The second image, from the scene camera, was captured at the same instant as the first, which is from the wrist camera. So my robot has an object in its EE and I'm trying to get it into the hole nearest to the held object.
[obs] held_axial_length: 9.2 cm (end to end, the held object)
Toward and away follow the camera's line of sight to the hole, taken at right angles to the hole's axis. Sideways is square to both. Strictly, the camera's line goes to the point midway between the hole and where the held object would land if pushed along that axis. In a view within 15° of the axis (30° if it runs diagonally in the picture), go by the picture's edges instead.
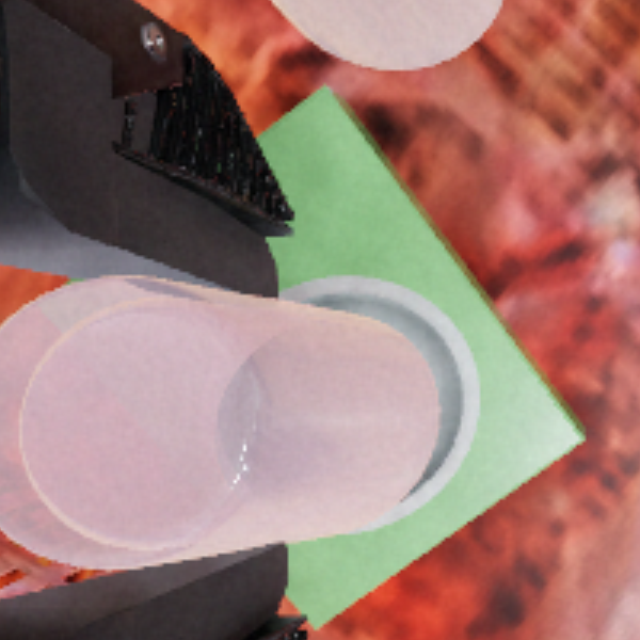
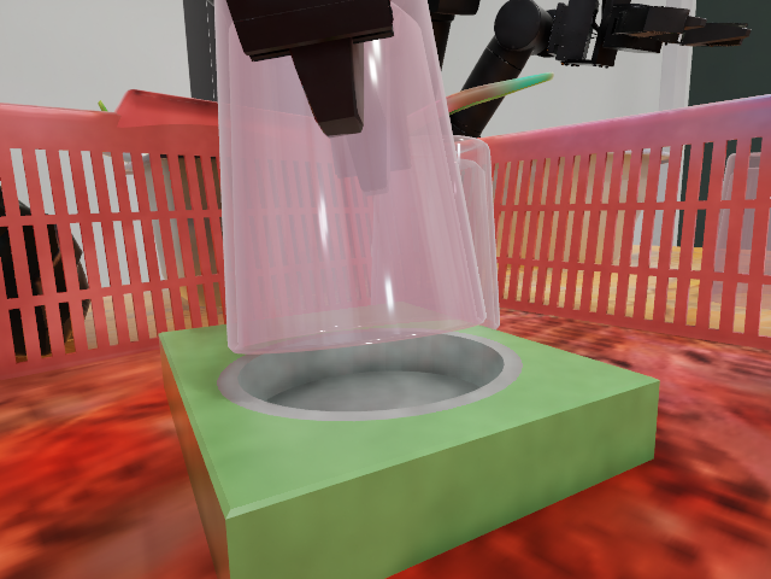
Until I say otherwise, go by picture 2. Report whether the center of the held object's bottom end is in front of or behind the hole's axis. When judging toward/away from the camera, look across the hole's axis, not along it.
In front
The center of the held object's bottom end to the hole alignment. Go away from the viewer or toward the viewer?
Away
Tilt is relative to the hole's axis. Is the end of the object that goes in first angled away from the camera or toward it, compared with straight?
toward
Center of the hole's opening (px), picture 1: (341, 409)
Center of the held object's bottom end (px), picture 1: (324, 425)
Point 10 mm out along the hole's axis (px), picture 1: (331, 415)
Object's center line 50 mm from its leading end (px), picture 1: (228, 426)
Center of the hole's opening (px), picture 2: (374, 361)
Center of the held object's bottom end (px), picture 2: (363, 335)
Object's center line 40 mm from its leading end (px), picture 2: (345, 180)
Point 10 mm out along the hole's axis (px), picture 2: (373, 324)
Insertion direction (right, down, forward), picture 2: [0.02, 0.99, 0.17]
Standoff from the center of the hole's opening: 8.0 mm
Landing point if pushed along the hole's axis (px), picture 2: (363, 365)
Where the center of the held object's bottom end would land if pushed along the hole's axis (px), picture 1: (332, 420)
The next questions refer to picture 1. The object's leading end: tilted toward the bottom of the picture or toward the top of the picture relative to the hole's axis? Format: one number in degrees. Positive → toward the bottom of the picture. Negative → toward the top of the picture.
11.8
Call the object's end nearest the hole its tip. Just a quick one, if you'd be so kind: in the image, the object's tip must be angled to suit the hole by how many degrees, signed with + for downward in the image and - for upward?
-11.8°
